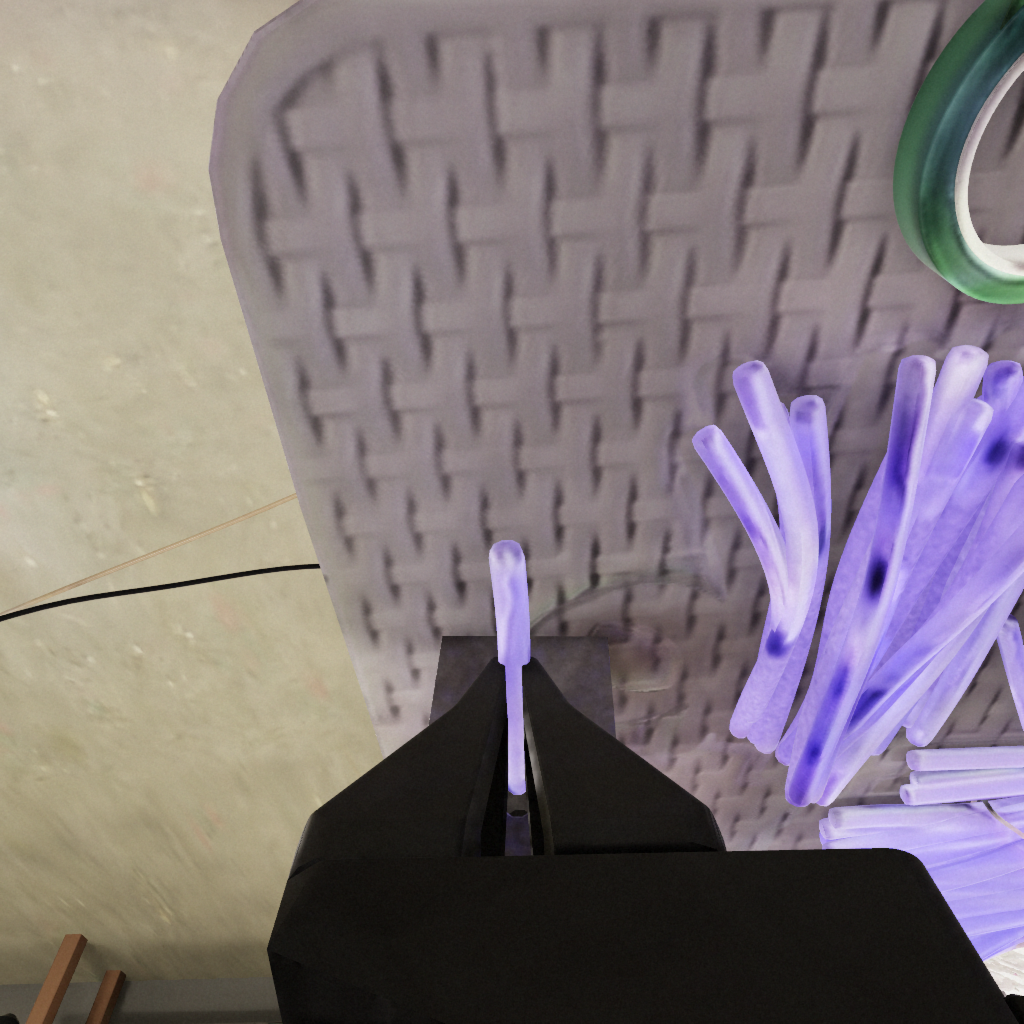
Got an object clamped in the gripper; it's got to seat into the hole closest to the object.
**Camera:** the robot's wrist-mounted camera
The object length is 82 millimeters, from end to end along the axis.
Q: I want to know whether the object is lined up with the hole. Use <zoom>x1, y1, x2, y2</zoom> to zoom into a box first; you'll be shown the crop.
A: <zoom>420, 700, 580, 860</zoom>
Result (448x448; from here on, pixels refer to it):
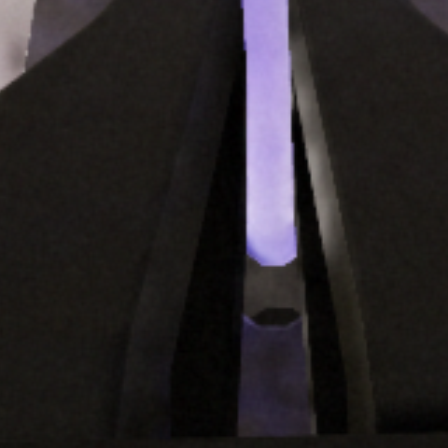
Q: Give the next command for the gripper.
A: Shift the object 3 mm towards the camera. Then slide it straight in.
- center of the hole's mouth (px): (273, 284)
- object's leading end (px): (274, 240)
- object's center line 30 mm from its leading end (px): (264, 44)
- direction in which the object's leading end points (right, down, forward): [0.03, 0.78, 0.62]
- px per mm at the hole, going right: 10.9
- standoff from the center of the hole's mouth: 3 mm
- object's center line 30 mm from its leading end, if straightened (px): (260, 45)
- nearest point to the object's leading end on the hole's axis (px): (272, 267)
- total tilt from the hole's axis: 1°
